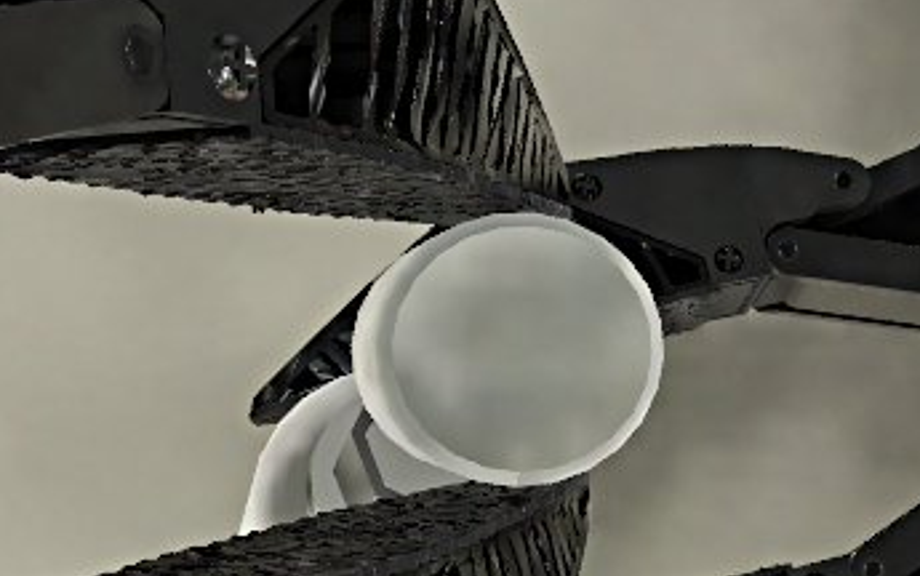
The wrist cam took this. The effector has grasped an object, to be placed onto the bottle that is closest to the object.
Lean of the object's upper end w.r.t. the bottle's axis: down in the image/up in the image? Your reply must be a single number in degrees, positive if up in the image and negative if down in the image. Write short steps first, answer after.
Leading end at (486, 351)
20 mm back along its center line: (515, 349)
If it were straight, that would be at (519, 301)
The difference has a component of 46.5 px down in the image
At about 9.48 px/mm, that's 46.5 / 9.48 = 4.9 mm
Its upper end leans asin(4.9 / 20) = 14° that way, so its leading end points up in the image
Final answer: -14
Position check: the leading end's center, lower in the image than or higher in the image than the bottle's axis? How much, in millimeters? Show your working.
Leading end at (486, 351), bottle at (448, 435)
Gap along the axis ≈ 30.0 mm
Pushed straight on, it lands at (447, 412)
Its miss has a component of 22.6 px up in the image
Scale that way ≈ 7.86 px/mm
Offset = 22.6 / 7.86 = 2.9 mm
Final answer: 2.9 mm higher
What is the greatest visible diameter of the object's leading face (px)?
262
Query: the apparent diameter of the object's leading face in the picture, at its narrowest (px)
244
